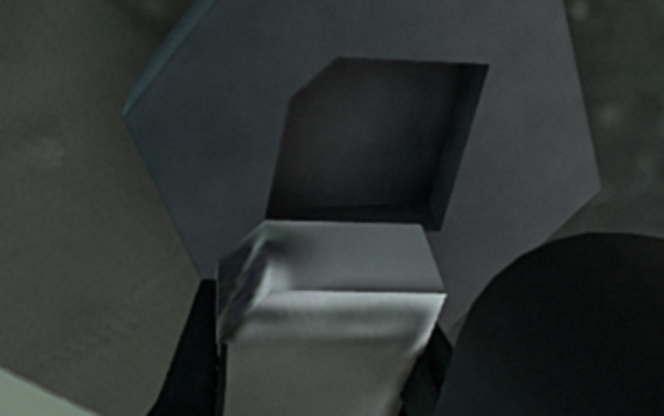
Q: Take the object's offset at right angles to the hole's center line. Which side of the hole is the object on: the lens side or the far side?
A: the far side
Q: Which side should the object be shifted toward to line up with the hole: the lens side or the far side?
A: the lens side
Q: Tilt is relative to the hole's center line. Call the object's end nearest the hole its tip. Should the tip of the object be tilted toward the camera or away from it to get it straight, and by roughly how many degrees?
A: Away from the camera, 3°
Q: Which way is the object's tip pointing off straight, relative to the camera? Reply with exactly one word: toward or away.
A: toward
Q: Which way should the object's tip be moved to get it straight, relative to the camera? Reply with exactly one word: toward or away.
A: away
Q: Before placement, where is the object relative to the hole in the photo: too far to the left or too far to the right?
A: It's too far to the left.
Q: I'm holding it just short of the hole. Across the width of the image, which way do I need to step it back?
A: To the right.
